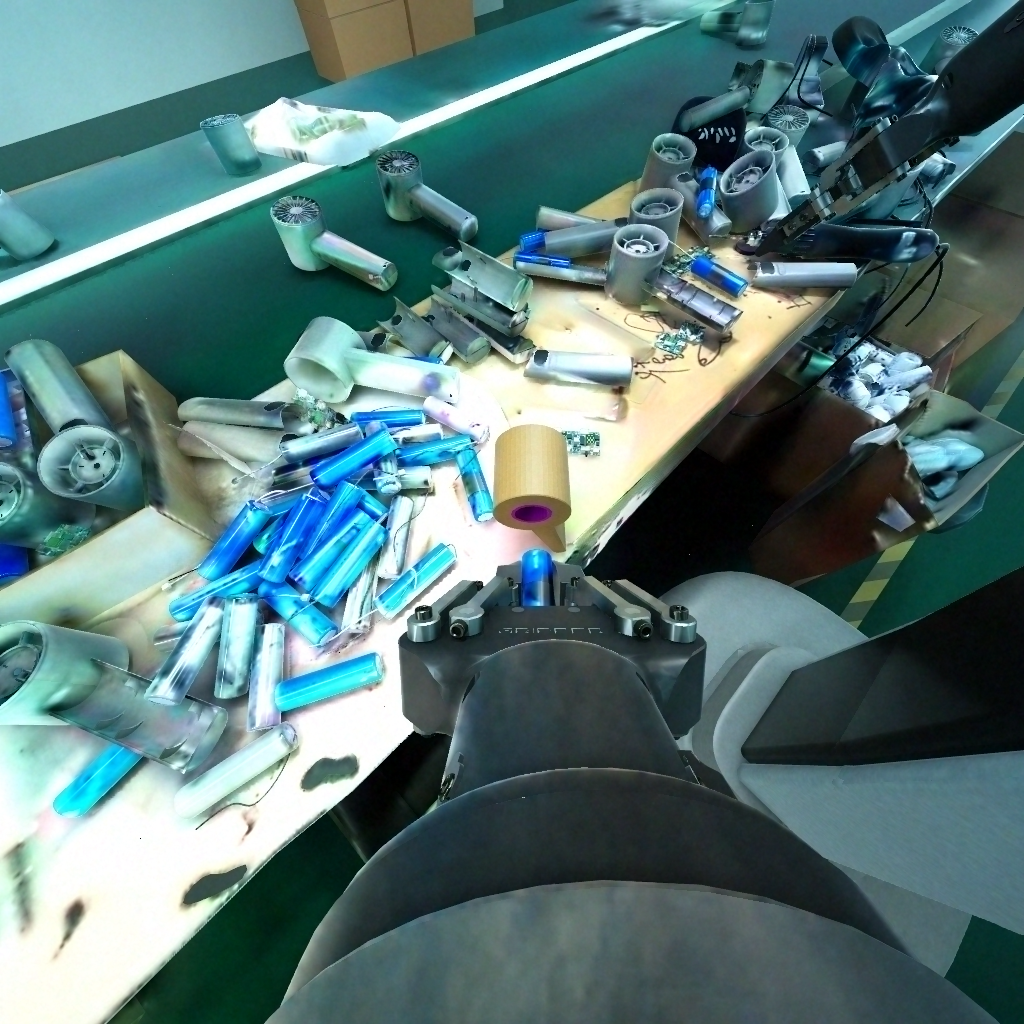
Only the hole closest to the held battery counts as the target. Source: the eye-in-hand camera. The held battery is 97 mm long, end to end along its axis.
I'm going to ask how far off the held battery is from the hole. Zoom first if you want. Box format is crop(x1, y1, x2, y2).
crop(440, 480, 610, 650)
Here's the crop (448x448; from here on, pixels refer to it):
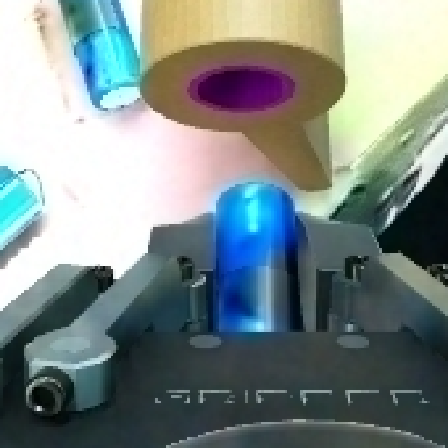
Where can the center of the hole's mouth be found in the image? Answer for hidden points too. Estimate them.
[241, 90]
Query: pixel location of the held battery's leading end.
[254, 203]
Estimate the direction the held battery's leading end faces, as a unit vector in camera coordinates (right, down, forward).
[0.02, -0.75, 0.66]
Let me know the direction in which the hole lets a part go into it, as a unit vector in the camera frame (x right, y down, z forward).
[0.01, -0.89, 0.45]
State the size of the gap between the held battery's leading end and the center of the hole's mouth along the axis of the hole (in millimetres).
27.1 mm
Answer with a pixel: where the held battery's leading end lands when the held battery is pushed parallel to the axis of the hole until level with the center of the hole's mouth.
[252, 96]
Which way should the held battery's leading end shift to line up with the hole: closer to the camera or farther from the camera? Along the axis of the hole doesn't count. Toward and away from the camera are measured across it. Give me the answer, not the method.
Closer
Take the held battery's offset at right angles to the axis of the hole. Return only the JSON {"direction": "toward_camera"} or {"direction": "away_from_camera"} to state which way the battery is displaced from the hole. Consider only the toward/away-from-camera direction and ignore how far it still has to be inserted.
{"direction": "away_from_camera"}
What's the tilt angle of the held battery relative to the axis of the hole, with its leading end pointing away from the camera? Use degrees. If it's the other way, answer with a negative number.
+15
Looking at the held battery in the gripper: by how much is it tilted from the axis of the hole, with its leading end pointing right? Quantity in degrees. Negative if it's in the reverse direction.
0
